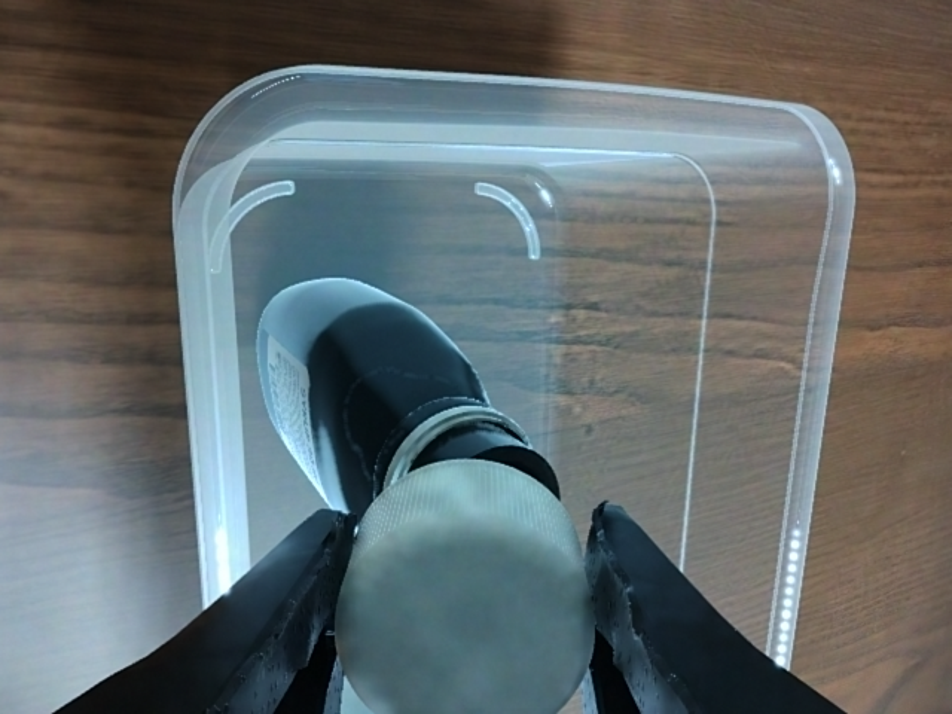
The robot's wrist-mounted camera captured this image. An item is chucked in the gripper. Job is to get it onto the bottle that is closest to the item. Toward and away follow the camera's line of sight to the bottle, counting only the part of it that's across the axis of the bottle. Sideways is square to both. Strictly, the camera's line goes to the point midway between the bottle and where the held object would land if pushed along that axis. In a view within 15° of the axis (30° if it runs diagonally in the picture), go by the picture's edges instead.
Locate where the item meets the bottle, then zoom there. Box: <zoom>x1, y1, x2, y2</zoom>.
<zoom>60, 164, 610, 714</zoom>
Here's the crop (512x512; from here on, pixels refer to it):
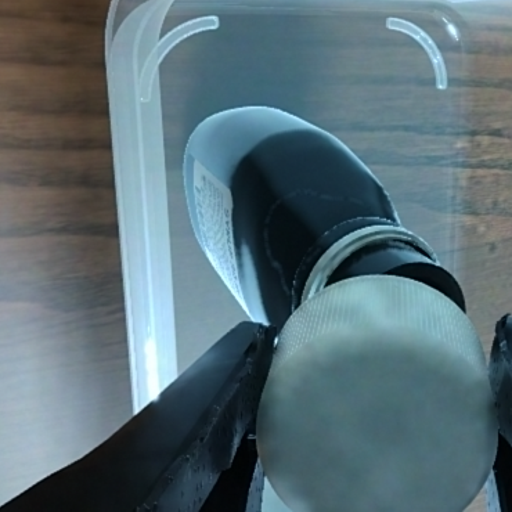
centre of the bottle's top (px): [408, 330]
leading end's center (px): [379, 374]
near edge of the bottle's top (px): [367, 288]
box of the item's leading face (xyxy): [272, 274, 485, 467]
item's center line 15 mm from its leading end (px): [377, 439]
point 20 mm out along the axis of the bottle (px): [474, 387]
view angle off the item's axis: 29°
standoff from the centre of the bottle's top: 18 mm
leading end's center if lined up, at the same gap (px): [467, 380]
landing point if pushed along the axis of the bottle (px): [329, 321]
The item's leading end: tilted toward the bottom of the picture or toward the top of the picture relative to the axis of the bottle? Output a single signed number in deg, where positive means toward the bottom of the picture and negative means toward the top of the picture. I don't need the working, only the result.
-19
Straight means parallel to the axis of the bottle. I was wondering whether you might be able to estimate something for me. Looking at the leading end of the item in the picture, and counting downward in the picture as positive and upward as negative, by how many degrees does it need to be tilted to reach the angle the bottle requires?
+19°
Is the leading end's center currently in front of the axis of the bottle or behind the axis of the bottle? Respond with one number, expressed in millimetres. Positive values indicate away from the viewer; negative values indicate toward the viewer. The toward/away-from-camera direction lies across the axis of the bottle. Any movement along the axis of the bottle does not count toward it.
-13
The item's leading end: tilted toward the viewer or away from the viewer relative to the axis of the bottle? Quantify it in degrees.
away, 20°
